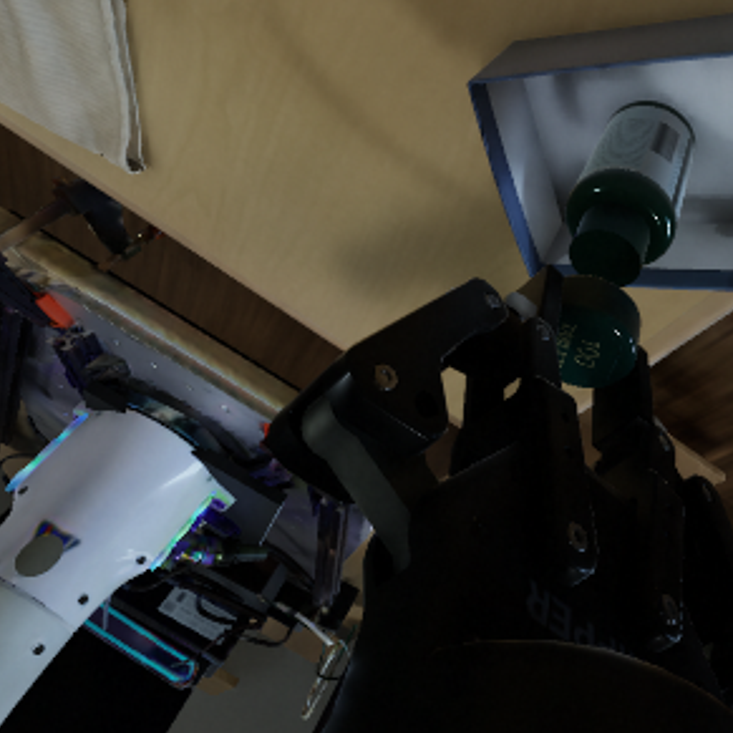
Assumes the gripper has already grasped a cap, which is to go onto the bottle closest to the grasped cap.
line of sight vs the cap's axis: 45°
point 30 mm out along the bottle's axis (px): (584, 311)
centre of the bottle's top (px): (604, 260)
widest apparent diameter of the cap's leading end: 107 px
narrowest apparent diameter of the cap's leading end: 77 px

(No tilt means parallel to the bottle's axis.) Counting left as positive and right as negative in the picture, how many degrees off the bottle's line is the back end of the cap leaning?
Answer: -3°

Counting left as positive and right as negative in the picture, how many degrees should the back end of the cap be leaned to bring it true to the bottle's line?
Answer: 3°
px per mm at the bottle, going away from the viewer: 1.8
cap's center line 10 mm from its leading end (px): (582, 334)
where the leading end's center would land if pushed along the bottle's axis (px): (608, 262)

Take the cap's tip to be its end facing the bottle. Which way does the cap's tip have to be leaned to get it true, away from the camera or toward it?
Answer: Toward

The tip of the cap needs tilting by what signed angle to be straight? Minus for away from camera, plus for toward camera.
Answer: +4°
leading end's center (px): (588, 315)
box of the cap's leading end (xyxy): [537, 273, 641, 353]
